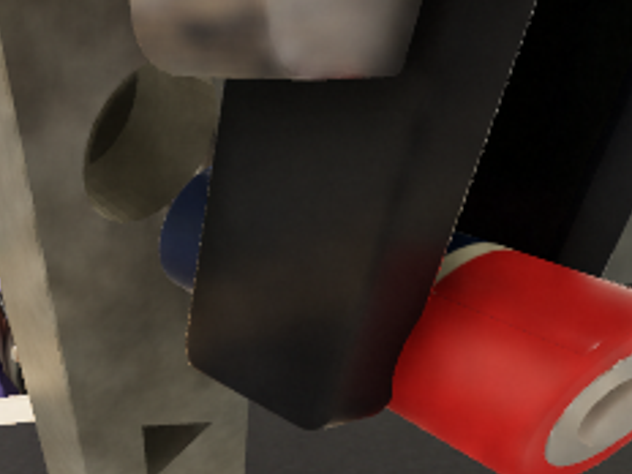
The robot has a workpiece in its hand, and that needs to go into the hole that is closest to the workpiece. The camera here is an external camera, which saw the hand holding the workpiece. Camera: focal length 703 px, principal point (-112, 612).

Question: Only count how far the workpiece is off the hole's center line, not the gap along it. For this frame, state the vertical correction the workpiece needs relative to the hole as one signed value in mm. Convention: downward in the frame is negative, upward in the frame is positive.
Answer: +4 mm
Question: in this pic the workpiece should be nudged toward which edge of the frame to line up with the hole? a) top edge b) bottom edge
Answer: a
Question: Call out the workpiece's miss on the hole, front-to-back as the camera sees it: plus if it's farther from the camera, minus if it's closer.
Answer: +4 mm
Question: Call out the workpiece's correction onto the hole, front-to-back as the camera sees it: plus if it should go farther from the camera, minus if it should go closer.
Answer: -4 mm
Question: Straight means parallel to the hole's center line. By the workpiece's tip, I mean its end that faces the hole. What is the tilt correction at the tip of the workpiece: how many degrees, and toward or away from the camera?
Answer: 4° toward the camera
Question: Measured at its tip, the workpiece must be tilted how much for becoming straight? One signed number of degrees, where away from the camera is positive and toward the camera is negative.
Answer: -4°
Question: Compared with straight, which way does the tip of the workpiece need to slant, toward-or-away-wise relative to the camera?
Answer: Toward the camera
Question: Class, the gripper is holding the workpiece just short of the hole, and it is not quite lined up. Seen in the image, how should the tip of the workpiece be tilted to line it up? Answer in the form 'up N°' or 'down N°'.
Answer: up 5°
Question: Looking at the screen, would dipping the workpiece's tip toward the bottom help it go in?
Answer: No
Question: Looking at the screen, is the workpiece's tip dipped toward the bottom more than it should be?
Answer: Yes
